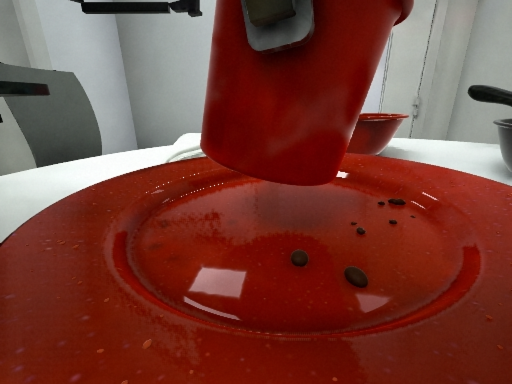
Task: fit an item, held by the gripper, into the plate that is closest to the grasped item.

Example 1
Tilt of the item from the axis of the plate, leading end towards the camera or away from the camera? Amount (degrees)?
away, 3 degrees
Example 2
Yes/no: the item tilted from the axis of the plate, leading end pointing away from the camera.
yes
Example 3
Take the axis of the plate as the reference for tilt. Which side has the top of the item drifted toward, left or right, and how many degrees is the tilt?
Right, 13°
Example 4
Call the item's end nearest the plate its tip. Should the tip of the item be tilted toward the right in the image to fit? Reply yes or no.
yes
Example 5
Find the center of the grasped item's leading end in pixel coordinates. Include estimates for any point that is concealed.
(268, 159)
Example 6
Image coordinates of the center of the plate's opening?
(269, 189)
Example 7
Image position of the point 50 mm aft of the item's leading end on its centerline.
(290, 67)
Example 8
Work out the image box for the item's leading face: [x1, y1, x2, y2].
[200, 140, 334, 187]
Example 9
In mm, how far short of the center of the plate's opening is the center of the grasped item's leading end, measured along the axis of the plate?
19.0 mm
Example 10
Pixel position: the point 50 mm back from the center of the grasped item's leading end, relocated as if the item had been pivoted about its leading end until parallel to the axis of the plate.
(268, 65)
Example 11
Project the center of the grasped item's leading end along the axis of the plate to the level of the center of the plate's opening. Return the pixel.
(267, 190)
